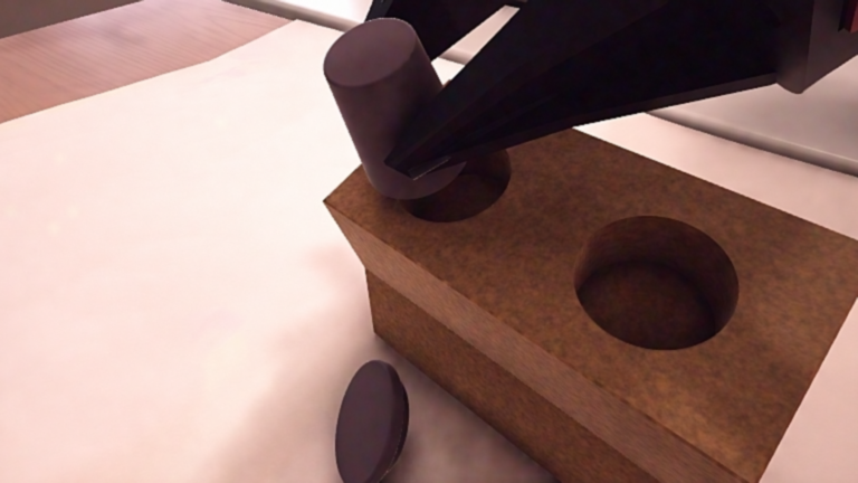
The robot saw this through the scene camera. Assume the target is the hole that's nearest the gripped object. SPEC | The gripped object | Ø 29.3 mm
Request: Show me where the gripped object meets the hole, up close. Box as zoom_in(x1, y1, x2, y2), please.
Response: zoom_in(260, 30, 530, 300)
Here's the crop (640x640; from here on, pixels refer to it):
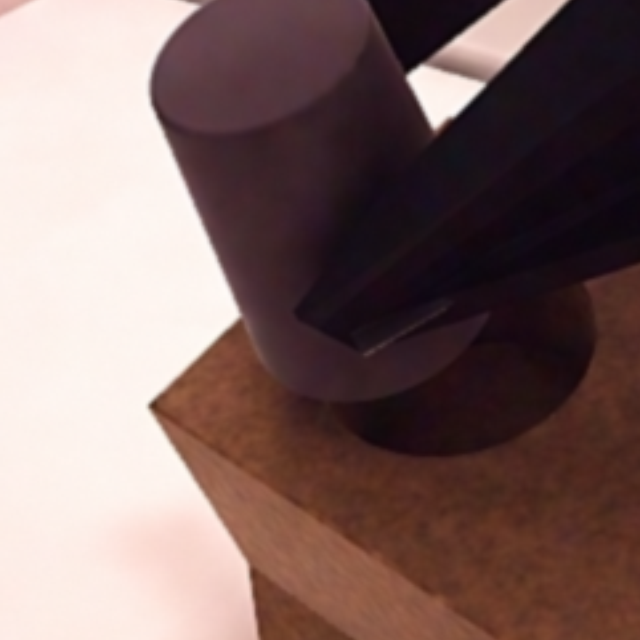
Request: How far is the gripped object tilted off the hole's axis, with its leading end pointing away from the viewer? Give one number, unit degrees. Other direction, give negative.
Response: 2
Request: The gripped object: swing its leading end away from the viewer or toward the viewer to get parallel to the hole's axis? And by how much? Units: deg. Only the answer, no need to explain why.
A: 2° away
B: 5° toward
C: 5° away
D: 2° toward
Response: D
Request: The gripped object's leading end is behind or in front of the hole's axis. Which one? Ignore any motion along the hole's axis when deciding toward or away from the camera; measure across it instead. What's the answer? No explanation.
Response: behind
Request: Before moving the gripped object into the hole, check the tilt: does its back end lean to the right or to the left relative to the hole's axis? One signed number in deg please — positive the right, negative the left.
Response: -4
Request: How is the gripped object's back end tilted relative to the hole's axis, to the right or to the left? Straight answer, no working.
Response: left
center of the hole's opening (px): (453, 339)
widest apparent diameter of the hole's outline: 286 px
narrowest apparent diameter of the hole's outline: 212 px
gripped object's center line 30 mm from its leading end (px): (275, 89)
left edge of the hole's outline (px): (317, 383)
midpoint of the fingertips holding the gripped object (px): (275, 249)
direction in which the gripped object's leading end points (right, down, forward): [0.28, 0.49, 0.82]
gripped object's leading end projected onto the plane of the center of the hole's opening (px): (387, 338)
